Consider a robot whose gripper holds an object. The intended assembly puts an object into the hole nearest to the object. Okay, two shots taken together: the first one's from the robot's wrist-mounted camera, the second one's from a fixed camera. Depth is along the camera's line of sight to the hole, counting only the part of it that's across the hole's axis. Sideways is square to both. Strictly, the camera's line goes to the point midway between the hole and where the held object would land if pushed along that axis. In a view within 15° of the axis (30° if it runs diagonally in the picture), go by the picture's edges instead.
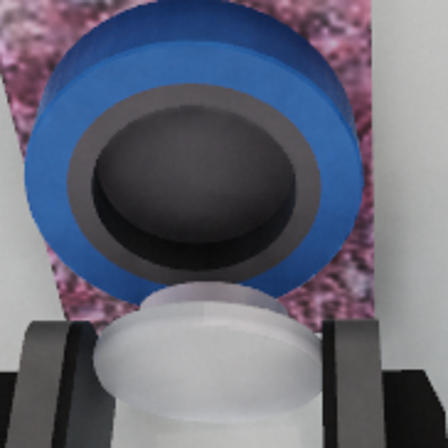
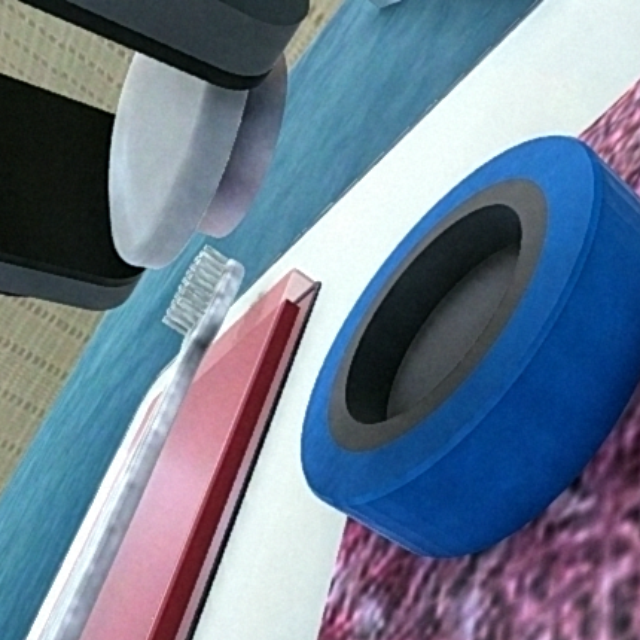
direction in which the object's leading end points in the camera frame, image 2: [0.82, 0.18, 0.54]
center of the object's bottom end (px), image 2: (242, 143)
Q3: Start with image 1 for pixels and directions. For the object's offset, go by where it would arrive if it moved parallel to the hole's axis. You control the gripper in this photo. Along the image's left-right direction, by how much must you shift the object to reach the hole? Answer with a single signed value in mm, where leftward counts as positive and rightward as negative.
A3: +3 mm
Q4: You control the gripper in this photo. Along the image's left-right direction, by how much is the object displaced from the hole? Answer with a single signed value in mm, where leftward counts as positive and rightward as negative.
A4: -3 mm
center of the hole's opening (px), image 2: (425, 312)
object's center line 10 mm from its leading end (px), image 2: (142, 102)
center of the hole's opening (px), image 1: (194, 193)
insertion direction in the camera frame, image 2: [0.76, 0.50, 0.42]
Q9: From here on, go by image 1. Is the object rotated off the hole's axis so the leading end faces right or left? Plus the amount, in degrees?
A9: 1° right
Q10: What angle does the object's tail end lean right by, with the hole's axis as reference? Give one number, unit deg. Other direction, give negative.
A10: -1
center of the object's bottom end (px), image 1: (213, 318)
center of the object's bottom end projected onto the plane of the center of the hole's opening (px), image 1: (216, 192)
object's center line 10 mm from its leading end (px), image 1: (209, 391)
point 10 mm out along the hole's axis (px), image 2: (359, 262)
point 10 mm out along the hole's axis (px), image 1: (192, 235)
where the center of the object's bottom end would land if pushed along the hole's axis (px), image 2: (444, 299)
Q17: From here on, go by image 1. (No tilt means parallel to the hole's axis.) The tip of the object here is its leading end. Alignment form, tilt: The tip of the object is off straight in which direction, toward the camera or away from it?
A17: The tip is off straight by 20° toward the camera.
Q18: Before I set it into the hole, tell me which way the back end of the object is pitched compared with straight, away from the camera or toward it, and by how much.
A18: Away from the camera by 20°
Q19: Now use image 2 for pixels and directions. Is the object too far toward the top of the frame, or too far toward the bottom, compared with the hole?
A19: Too far toward the top
